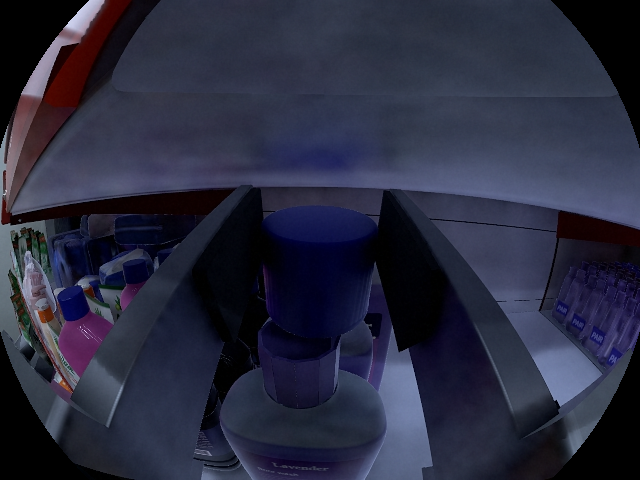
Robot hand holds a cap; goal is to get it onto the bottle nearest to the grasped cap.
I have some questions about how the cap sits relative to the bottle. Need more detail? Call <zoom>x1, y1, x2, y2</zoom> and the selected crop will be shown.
<zoom>190, 140, 430, 380</zoom>
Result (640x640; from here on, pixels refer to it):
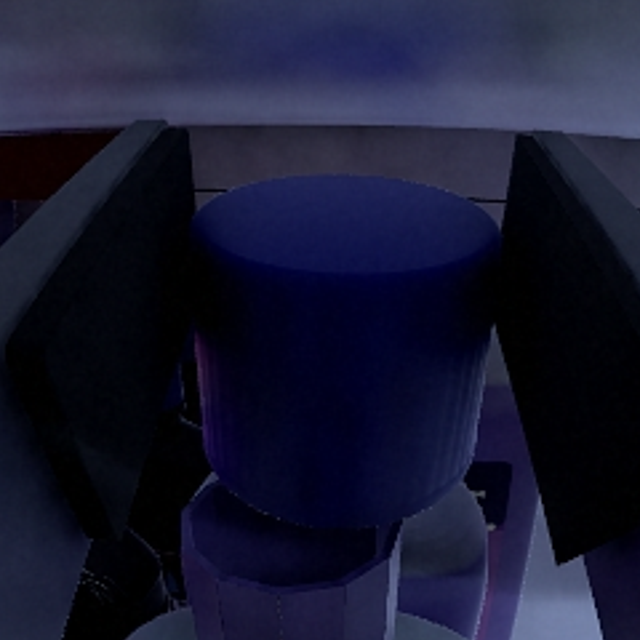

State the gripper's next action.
Tilt the cap's upper end 11° away from the viewer, pivoting on its leading end. Move the cap 8 mm to the left and 4 mm toward the viewer. Then slide it straight on.
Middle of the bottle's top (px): (288, 520)
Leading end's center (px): (339, 429)
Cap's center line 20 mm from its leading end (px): (343, 308)
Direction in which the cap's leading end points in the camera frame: [-0.03, 0.92, 0.40]
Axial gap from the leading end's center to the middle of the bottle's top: 13 mm
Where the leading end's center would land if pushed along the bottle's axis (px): (338, 505)
